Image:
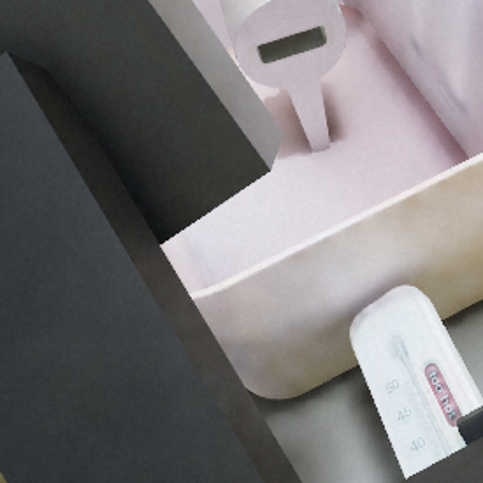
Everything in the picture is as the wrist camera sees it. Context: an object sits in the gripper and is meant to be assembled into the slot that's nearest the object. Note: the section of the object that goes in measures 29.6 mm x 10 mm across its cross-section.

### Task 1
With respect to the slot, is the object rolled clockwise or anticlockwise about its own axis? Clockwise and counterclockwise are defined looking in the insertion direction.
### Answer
Anticlockwise
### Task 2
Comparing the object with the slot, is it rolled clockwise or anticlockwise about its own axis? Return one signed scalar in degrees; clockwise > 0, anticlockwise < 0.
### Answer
-22
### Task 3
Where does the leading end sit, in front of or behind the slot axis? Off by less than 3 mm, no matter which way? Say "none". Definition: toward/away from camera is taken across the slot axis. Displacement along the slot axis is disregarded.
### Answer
none
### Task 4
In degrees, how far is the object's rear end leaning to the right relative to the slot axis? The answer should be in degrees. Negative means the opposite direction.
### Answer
5
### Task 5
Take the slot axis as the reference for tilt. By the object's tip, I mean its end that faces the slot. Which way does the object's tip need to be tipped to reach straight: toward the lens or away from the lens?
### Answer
Toward the lens, by 13°.
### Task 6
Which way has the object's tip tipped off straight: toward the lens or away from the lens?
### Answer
Away from the lens, by 13°.
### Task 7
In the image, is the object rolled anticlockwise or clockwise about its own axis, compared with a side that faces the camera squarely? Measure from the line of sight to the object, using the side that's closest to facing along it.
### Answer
Anticlockwise
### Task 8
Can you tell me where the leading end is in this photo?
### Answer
(382, 304)
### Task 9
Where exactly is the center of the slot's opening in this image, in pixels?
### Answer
(292, 45)
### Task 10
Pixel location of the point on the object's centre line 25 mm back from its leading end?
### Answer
(409, 362)
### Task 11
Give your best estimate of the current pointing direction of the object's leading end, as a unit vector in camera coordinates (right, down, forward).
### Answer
[-0.33, -0.73, 0.60]
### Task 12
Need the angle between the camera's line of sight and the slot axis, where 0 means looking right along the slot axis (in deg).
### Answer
43
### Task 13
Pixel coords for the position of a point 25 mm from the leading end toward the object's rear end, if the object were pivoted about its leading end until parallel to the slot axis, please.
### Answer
(405, 371)
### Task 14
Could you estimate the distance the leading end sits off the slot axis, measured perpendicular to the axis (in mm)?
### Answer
1.6
